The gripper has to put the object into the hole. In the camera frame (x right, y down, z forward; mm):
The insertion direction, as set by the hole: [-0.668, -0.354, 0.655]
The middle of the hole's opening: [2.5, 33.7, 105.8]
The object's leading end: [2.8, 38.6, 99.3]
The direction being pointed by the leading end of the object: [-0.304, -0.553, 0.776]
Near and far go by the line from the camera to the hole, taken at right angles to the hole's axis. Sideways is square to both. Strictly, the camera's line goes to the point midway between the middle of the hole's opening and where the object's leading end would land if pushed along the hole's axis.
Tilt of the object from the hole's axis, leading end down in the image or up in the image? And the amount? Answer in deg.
up, 24.0°
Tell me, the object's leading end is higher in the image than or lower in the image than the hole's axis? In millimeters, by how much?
lower, 5.0 mm
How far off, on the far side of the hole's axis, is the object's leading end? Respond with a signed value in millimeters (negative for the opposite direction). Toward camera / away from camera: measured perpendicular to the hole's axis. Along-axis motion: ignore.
-1.7
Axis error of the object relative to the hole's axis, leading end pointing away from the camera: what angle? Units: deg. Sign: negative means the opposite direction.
7.3
